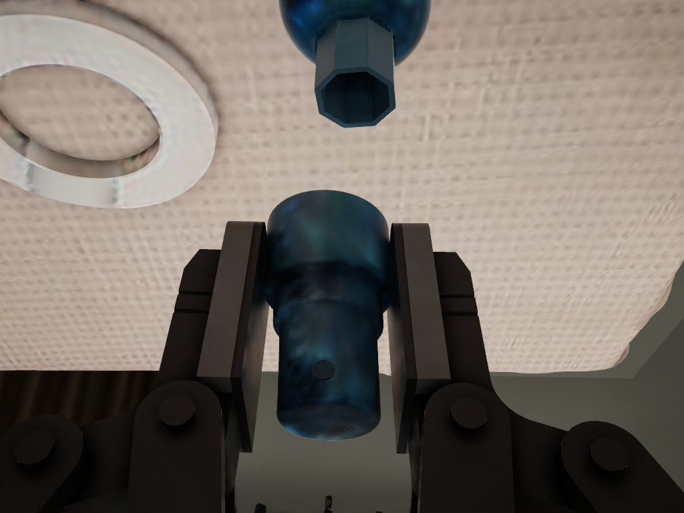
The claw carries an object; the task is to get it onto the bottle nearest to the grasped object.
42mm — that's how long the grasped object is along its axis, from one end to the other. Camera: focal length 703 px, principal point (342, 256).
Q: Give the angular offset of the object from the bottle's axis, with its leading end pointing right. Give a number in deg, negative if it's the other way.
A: 0
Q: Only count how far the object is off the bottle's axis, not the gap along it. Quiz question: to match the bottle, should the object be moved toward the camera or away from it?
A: Toward it
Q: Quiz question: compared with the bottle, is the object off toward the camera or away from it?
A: Away from it
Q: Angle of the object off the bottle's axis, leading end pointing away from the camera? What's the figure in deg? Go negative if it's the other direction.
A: 3
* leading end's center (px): (328, 228)
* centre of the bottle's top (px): (355, 99)
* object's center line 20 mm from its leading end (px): (325, 311)
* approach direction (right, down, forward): [0.01, -0.83, 0.56]
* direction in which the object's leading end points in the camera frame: [0.01, -0.79, 0.61]
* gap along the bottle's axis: 0.0340 m
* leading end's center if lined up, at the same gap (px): (355, 219)
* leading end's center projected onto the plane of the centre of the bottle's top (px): (331, 108)
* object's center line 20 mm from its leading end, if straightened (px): (325, 314)
